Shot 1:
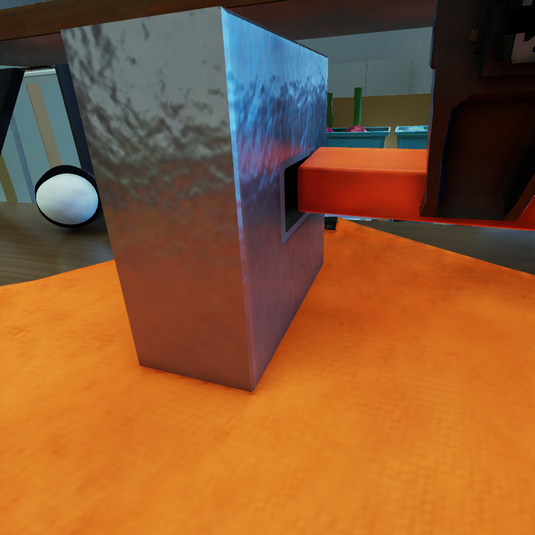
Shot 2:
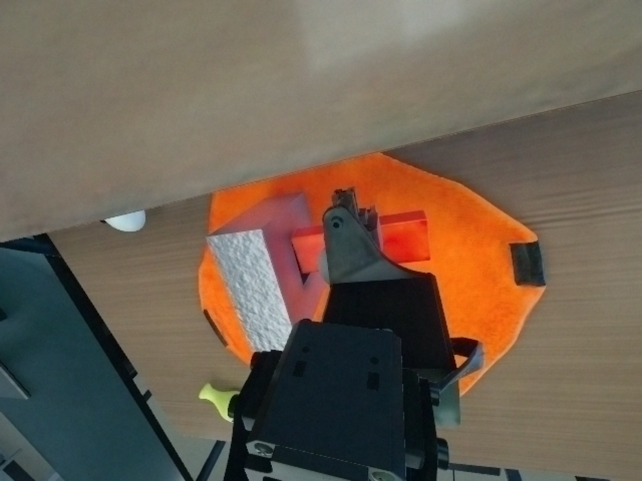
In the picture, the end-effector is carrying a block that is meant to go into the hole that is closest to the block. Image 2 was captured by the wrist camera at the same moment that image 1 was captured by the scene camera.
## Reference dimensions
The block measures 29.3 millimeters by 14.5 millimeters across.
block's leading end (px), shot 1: (308, 177)
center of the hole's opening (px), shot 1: (300, 189)
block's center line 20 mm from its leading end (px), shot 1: (369, 180)
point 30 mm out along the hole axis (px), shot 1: (397, 193)
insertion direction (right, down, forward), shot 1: [-0.94, -0.11, 0.33]
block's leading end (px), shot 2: (298, 251)
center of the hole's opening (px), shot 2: (301, 259)
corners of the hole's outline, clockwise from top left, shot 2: (299, 233), (310, 272), (303, 285), (291, 243)
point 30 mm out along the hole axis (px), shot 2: (341, 255)
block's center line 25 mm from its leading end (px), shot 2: (332, 246)
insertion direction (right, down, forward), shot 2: [-0.95, 0.11, 0.30]
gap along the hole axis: 1 mm
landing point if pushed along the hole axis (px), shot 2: (297, 251)
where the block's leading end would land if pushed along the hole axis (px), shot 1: (306, 177)

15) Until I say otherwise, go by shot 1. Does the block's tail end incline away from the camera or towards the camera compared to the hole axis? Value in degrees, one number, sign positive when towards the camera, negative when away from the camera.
-1

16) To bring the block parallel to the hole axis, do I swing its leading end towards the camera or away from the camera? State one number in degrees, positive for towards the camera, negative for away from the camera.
-1

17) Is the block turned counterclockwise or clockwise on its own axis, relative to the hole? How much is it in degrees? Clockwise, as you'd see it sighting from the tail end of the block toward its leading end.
5° counterclockwise

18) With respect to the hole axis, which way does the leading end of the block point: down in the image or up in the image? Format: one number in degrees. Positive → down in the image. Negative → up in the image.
-1

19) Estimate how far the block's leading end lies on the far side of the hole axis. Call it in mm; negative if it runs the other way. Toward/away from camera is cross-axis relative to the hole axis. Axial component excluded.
+7

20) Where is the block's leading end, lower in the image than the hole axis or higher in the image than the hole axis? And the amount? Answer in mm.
4 mm higher

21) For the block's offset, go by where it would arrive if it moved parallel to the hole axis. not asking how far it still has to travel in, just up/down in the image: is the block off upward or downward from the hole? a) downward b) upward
b

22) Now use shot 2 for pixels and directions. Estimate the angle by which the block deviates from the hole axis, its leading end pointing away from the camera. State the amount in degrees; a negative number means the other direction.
-1

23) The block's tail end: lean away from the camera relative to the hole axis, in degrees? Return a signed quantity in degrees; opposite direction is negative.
+1
